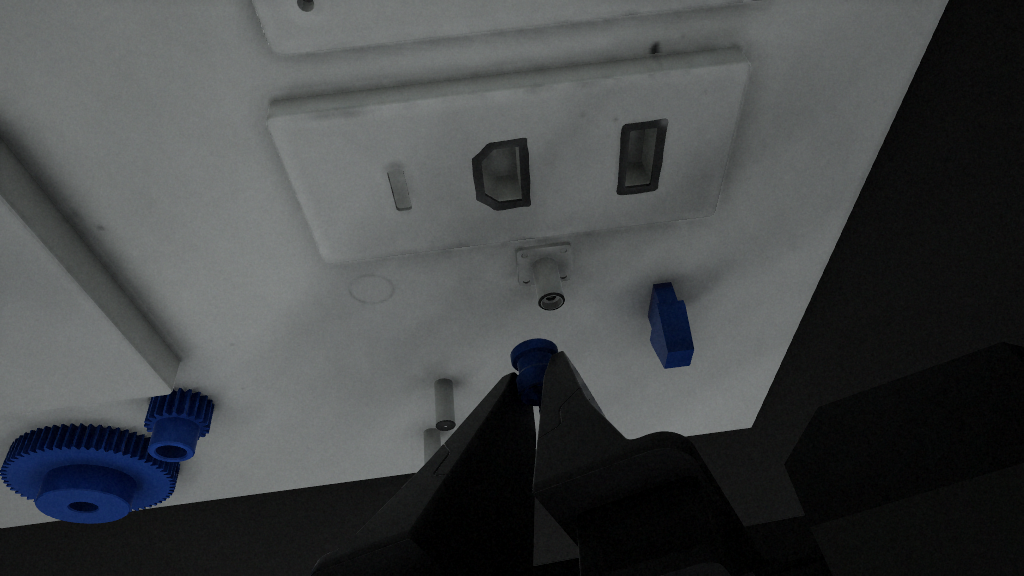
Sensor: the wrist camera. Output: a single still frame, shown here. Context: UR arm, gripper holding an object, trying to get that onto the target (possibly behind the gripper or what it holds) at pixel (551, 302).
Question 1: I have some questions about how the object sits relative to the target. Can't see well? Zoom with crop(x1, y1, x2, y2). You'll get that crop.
crop(440, 240, 620, 420)
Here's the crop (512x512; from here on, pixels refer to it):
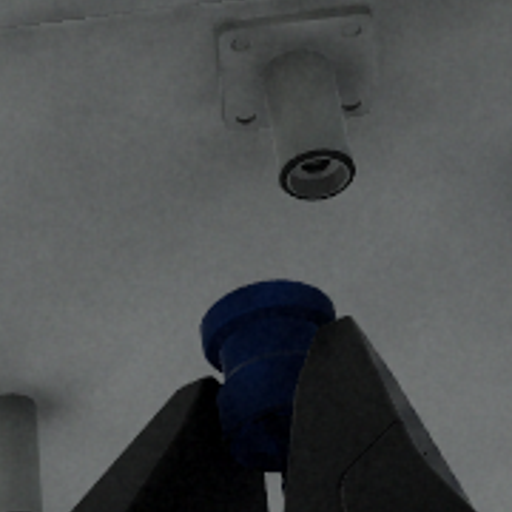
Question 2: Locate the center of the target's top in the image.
(318, 178)
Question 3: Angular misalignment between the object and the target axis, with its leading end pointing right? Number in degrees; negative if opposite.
-1
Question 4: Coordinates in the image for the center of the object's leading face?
(266, 317)
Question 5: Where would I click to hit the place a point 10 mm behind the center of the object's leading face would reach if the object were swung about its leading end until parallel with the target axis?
(279, 397)
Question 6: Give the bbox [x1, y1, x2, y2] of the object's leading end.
[199, 277, 333, 355]
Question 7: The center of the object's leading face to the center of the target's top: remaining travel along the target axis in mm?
14 mm
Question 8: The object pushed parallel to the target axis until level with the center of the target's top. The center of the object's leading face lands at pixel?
(248, 210)
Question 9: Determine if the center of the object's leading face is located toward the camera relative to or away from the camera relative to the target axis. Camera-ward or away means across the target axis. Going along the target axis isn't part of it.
Away
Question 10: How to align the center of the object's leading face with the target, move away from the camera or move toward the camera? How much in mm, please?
3 mm toward
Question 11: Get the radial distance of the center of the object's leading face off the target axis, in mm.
9
